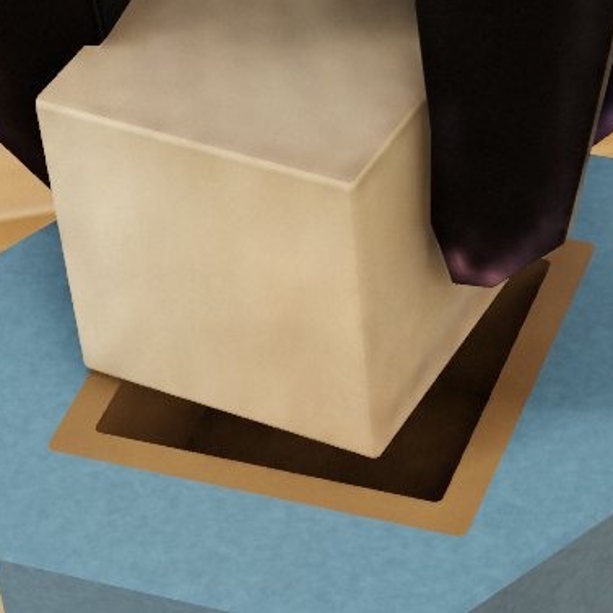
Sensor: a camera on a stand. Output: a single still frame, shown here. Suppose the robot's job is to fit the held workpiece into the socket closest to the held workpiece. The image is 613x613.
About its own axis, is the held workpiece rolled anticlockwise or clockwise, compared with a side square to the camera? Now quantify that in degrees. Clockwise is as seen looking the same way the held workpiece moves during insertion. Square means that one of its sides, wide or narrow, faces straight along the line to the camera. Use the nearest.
33° clockwise

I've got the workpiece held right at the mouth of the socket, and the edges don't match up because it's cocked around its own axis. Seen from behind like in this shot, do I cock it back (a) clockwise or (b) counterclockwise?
b

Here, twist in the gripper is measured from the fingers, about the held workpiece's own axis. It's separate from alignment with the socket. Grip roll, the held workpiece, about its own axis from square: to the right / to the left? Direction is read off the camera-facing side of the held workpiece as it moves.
left

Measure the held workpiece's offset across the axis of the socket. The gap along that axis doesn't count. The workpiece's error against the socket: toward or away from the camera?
Away

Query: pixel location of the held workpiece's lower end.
[308, 310]

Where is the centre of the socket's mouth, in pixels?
[326, 344]

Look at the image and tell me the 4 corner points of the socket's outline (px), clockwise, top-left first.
[224, 203], [552, 260], [440, 503], [92, 431]

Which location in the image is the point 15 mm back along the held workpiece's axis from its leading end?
[293, 177]

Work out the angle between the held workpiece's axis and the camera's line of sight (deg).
49

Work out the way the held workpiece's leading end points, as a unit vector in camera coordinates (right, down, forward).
[0.14, 0.67, 0.73]

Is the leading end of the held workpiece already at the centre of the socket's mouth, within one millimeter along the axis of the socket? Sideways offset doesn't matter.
yes

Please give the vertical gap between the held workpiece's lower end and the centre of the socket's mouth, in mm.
0.5

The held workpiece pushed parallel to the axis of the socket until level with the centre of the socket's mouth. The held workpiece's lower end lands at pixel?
[308, 314]
